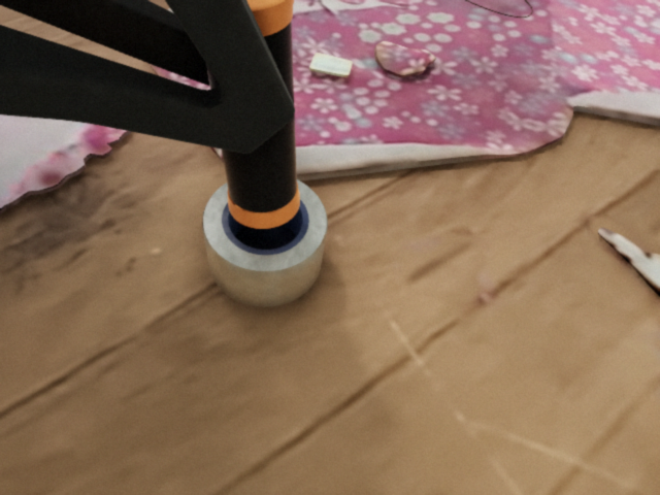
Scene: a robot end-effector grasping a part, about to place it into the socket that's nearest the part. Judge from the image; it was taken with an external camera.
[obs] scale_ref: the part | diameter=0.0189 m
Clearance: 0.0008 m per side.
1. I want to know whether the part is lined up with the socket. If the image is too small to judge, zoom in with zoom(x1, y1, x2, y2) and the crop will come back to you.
zoom(170, 110, 350, 290)
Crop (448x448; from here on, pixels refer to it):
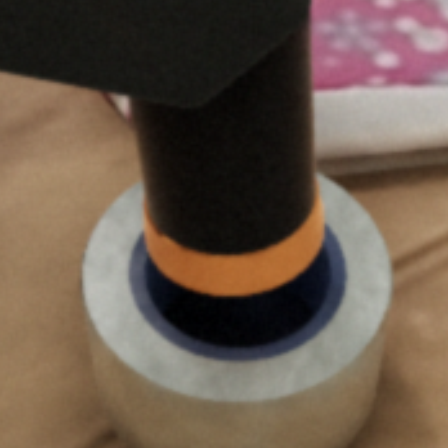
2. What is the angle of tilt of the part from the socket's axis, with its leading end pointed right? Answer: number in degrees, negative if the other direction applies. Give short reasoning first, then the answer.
Leading end at (235, 232)
10 mm back along its center line: (228, 163)
If it were straight, that would be at (235, 171)
The difference has a component of 6.9 px left
At about 10.0 px/mm, that's 6.9 / 10.0 = 0.7 mm
Its top leans asin(0.7 / 10) = 4° that way, so its leading end points right
=> 4
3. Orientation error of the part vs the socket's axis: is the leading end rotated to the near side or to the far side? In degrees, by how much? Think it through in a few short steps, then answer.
If it were straight, the part would be seen about 38° from end-on
It's seen about 44° from end-on
Its top leans 44 - 38 = 6° to the far side, so its leading end points to the near side
=> Near side, 6 deg
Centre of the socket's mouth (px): (238, 270)
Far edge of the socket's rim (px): (238, 198)
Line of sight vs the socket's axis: 36 deg
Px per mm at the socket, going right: 9.1
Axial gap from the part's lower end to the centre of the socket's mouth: 6.6 mm
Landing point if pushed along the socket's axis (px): (235, 268)
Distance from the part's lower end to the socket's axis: 0.4 mm
